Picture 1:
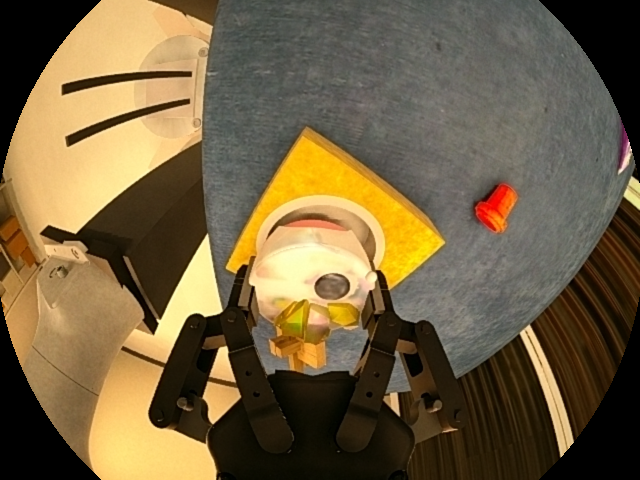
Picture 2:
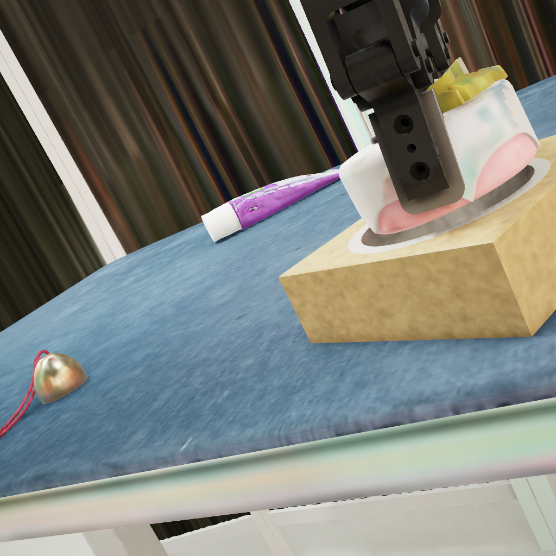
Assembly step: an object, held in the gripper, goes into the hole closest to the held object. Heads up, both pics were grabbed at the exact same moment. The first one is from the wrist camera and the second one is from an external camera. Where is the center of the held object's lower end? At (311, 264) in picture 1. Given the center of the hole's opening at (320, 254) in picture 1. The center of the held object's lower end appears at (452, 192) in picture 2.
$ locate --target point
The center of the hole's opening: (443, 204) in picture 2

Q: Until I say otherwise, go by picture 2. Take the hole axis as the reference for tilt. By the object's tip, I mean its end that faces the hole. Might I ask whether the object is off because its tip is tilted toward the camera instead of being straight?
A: Yes
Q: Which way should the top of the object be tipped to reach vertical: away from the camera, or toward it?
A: toward
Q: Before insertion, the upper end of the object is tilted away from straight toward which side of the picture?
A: Left
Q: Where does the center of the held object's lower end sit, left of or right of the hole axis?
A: Right
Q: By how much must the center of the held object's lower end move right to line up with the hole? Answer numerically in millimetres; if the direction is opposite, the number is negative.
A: -4.8
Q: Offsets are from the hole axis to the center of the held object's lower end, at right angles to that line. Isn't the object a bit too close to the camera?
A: Yes
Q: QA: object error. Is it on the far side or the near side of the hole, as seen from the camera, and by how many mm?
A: Near side, 6.2 mm
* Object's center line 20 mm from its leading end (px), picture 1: (311, 287)
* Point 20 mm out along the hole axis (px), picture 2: (424, 158)
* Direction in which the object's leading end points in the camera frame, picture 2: [0.49, 0.86, 0.17]
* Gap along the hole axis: 4.2 mm
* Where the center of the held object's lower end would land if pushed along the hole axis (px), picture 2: (456, 202)
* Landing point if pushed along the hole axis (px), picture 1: (311, 260)
